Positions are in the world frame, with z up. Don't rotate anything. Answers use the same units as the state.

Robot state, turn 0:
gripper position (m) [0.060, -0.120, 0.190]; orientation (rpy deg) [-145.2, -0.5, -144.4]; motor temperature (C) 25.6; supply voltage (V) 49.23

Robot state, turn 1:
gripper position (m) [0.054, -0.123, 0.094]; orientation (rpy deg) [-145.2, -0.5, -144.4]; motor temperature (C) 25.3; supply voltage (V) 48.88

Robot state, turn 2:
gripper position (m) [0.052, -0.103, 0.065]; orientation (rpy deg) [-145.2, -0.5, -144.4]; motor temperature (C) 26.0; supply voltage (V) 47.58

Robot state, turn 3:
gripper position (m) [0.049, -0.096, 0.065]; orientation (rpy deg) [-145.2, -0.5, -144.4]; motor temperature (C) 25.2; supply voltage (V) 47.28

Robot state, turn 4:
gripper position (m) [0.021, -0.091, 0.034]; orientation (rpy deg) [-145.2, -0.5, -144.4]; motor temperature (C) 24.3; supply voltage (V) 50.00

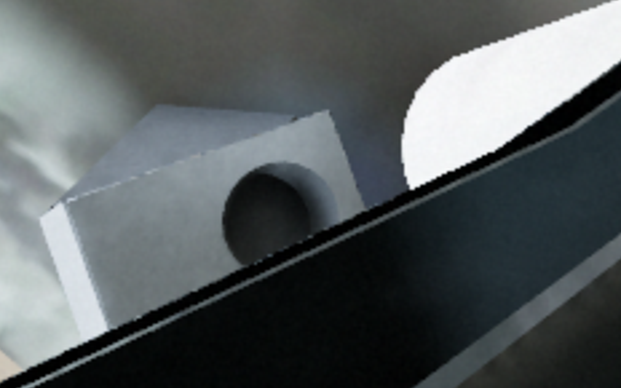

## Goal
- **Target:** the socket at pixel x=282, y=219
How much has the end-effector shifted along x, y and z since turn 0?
[-0.039, 0.029, -0.156]

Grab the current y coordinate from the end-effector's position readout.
-0.091 m
